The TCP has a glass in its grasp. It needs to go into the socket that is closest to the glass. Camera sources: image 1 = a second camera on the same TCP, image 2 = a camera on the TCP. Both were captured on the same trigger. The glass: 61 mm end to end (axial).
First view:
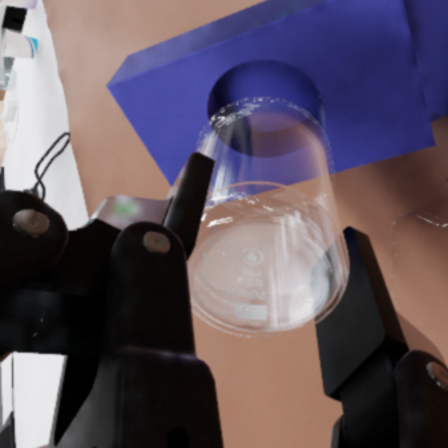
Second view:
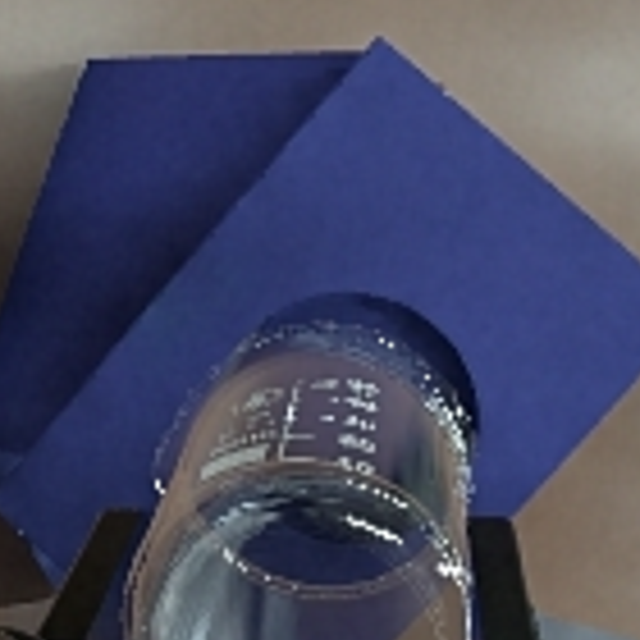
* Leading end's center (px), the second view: (313, 462)
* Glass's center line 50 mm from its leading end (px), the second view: (287, 608)
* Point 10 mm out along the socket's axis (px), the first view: (267, 127)
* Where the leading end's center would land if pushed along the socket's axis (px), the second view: (338, 419)
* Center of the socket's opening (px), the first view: (267, 114)
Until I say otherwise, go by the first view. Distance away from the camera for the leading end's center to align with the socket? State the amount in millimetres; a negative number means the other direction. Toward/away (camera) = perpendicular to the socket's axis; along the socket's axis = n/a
0.2
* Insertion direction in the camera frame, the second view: [0.06, 0.02, 1.00]
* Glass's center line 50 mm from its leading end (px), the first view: (265, 255)
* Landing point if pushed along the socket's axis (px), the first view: (267, 114)
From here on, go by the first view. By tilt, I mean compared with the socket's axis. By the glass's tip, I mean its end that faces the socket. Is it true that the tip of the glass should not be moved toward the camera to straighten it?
No
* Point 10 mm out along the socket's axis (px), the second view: (330, 430)
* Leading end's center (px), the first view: (266, 161)
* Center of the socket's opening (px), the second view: (336, 419)
